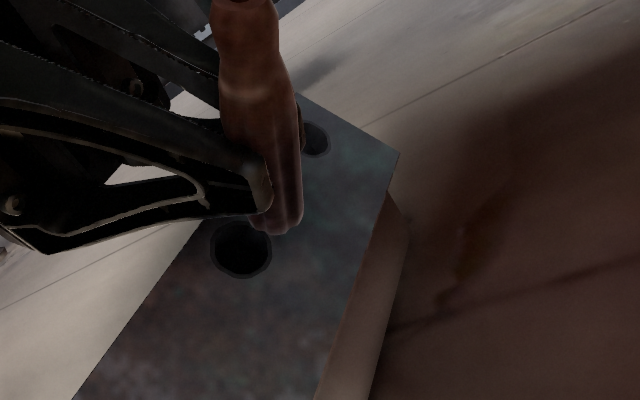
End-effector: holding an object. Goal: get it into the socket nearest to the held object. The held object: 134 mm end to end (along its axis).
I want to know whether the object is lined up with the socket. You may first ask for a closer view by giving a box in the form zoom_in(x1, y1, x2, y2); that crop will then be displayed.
zoom_in(190, 80, 510, 400)
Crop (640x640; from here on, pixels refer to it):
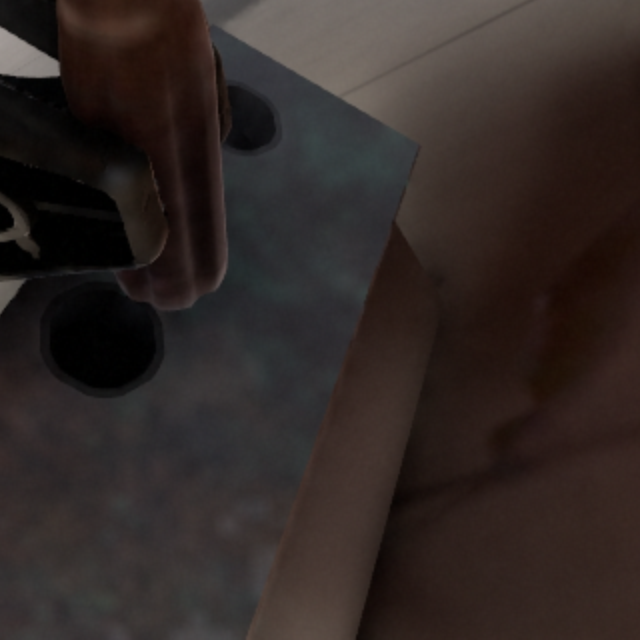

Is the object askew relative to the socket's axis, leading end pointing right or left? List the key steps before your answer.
Leading end at (172, 270)
30 mm back along its center line: (144, 98)
If it were straight, that would be at (254, 119)
The difference has a component of 108.1 px left
At about 10.55 px/mm, that's 108.1 / 10.55 = 10.2 mm
Its tail end leans asin(10.2 / 30) = 20° that way, so its leading end points right
Answer: Right

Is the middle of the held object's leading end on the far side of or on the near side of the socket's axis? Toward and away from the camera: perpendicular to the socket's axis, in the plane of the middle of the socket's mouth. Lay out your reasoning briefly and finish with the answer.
Leading end at (172, 270), socket at (103, 337)
Gap along the axis ≈ 15.6 mm
Pushed straight in, it lands at (143, 324)
Its miss has a component of 28.8 px to the far side
Scale that way ≈ 6.39 px/mm
Offset = 28.8 / 6.39 = 4.5 mm
Answer: Far side
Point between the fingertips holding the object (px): (188, 152)
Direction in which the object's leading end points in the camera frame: [0.00, 0.58, 0.81]
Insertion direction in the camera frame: [-0.35, 0.52, 0.78]
